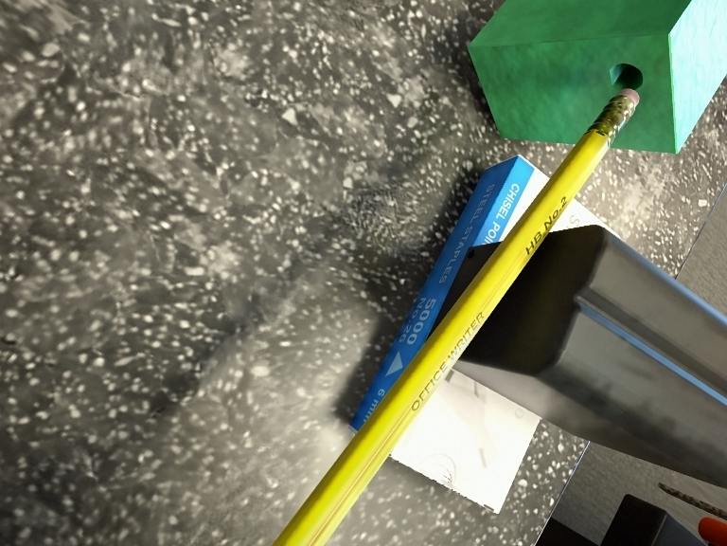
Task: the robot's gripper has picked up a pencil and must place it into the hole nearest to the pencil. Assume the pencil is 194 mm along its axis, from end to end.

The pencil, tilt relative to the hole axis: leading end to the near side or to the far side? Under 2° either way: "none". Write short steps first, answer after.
Leading end at (628, 96)
50 mm back along its center line: (540, 215)
If it were straight, that would be at (540, 227)
The difference has a component of 9.6 px to the near side
At about 2.1 px/mm, that's 9.6 / 2.1 = 4.6 mm
Its tail end leans asin(4.6 / 50) = 5° that way, so its leading end points to the far side
Answer: far side
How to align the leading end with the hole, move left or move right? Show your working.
Leading end at (628, 96), hole at (624, 78)
Gap along the axis ≈ 5.2 mm
Pushed straight in, it lands at (636, 84)
Its miss has a component of 13.9 px right
Scale that way ≈ 3.6 px/mm
Offset = 13.9 / 3.6 = 3.9 mm
Answer: left
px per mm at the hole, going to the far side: 3.0
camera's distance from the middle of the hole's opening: 16.8 cm
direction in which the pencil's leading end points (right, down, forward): [0.62, -0.71, 0.33]
